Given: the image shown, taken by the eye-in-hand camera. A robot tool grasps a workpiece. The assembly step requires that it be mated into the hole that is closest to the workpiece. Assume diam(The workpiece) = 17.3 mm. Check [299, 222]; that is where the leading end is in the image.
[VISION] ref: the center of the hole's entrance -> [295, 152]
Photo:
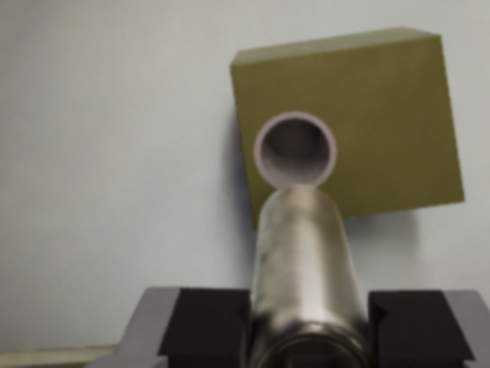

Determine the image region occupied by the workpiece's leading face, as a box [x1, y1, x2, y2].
[258, 182, 340, 261]

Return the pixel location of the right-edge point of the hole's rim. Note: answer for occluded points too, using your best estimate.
[329, 147]

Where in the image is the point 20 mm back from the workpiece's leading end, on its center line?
[303, 270]

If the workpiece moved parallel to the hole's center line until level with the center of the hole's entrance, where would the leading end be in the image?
[292, 168]

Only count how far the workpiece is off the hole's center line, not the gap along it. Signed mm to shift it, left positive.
-1 mm

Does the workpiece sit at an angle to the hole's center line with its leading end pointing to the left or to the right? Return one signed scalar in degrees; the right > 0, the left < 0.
1

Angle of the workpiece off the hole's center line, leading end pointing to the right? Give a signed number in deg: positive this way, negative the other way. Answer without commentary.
1

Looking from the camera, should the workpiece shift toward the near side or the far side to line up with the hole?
Near side

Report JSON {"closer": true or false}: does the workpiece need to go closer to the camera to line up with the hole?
{"closer": true}

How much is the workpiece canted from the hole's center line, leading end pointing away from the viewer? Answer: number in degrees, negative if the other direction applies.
-1

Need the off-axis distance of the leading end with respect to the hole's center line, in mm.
5 mm
